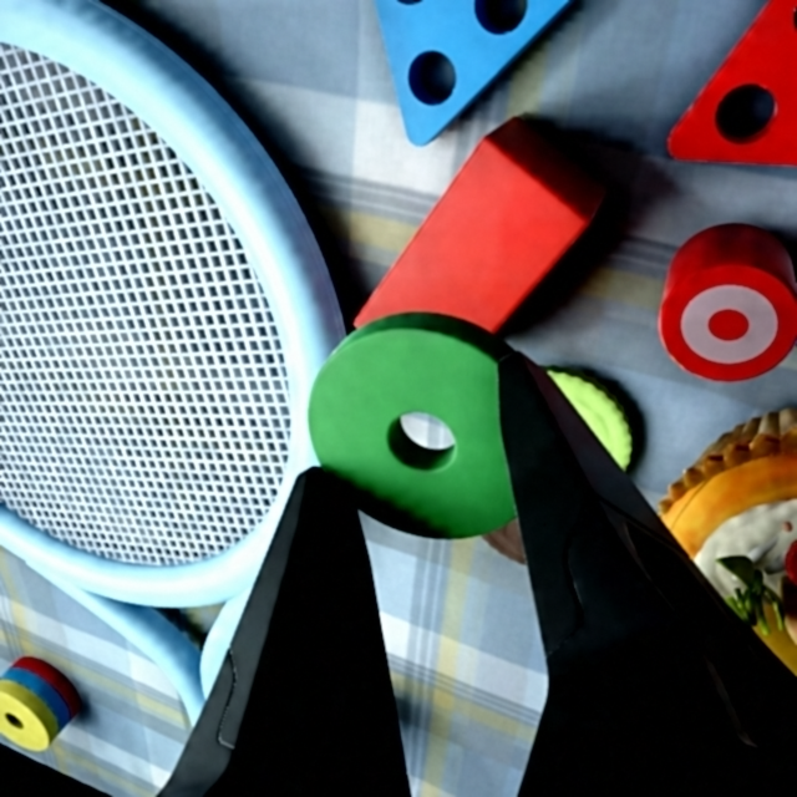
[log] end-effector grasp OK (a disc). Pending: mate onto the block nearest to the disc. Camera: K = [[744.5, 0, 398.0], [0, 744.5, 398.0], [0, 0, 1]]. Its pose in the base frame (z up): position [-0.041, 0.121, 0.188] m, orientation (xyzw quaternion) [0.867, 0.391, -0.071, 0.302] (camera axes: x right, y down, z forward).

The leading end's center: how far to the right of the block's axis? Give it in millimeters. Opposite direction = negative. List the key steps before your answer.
Leading end at [432, 420], block at [459, 278]
Gap along the axis ≈ 47.6 mm
Pushed straight on, it lands at [497, 321]
Its miss has a component of 40.1 px right
Scale that way ≈ 4.15 px/mm
Offset = 40.1 / 4.15 = 9.7 mm
Answer: 9.7
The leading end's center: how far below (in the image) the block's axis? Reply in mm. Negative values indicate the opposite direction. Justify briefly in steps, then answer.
Leading end at [432, 420], block at [459, 278]
Gap along the axis ≈ 47.6 mm
Pushed straight on, it lands at [497, 321]
Its miss has a component of 36.9 px toward the bottom of the picture
Scale that way ≈ 3.96 px/mm
Offset = 36.9 / 3.96 = 9.3 mm
Answer: 9.3
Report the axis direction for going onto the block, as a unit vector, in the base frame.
[0.00, 0.00, -1.00]
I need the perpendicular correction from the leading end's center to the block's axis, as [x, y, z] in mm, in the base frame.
[-13.4, 0.2, 0.0]
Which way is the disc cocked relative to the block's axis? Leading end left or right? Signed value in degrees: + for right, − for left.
-4
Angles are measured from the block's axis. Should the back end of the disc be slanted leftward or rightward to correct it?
It should be slanted leftward.
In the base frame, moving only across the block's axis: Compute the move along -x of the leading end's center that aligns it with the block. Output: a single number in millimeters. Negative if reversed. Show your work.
Move right ≈ -9.7 mm, along [0.73, 0.68, 0.00]
Move toward the bottom of the picture ≈ -9.3 mm, along [0.68, -0.73, 0.00]
x: -9.7 × 0.73 + -9.3 × 0.68 = -13.4 mm
Answer: 13.4
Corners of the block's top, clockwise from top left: [484, 132], [593, 221], [439, 397], [350, 325]
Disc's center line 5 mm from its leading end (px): [425, 434]
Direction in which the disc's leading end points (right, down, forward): [0.29, -0.49, 0.82]
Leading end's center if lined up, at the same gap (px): [383, 366]
